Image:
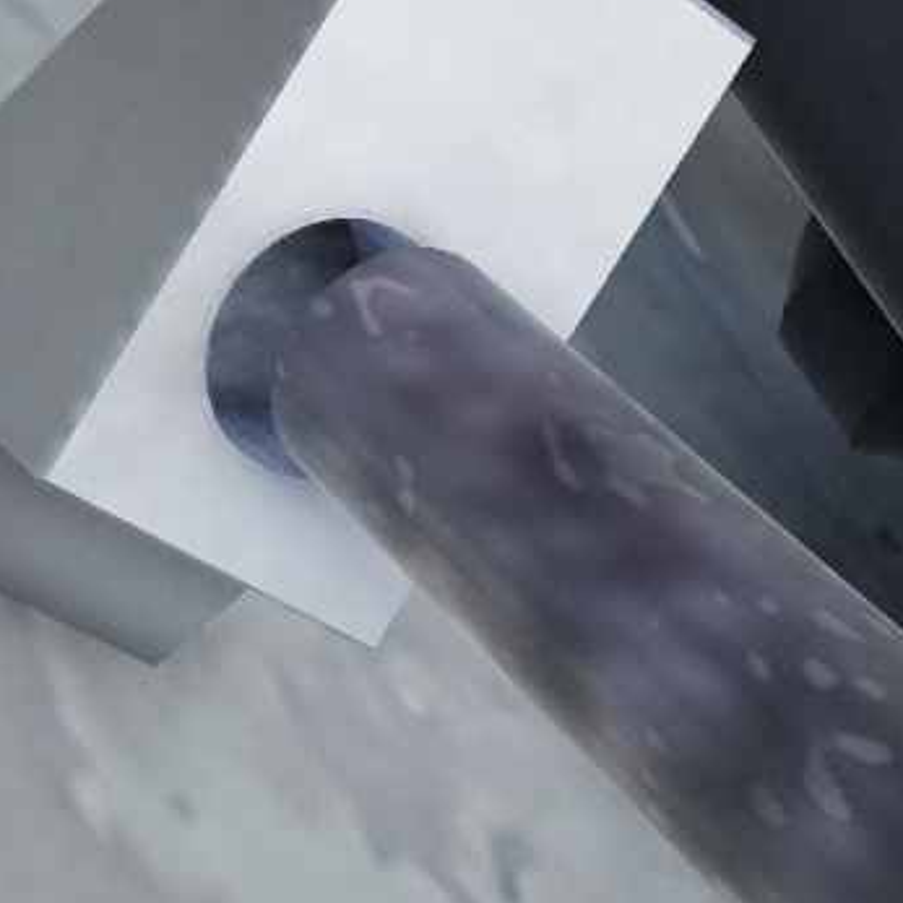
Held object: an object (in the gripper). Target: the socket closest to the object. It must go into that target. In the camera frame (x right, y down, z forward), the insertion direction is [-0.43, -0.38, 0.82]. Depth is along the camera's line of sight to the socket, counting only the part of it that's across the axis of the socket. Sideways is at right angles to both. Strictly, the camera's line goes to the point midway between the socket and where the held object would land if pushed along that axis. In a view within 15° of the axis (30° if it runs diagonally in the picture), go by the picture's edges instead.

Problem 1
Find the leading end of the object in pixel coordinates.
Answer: [385, 364]
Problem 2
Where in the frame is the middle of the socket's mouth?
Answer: [330, 350]
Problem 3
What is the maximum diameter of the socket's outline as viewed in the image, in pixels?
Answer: 274 px
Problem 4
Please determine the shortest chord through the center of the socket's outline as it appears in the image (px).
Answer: 229 px
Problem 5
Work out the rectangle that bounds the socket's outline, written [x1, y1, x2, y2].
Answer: [205, 218, 450, 477]
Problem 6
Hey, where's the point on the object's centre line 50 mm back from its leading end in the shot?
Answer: [678, 641]
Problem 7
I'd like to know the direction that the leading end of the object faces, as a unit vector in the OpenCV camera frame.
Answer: [-0.46, -0.52, 0.72]
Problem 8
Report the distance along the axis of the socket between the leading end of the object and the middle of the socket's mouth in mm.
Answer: 2 mm
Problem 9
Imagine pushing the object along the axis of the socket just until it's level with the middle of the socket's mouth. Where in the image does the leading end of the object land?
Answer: [373, 356]
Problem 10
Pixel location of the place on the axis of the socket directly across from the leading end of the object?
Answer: [341, 358]
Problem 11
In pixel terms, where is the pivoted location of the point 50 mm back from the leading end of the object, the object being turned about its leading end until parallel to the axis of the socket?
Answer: [666, 559]
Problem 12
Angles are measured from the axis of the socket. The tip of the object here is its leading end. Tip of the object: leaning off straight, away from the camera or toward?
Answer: Toward
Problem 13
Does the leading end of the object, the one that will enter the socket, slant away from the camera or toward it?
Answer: toward
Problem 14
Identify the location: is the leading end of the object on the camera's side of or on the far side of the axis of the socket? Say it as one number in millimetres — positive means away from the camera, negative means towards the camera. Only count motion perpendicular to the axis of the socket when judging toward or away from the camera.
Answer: +4
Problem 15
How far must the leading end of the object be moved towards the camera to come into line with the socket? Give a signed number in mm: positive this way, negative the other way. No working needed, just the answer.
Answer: +4
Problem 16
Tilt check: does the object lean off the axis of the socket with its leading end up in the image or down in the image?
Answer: up
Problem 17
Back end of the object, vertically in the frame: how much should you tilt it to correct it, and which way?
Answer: 6°, up
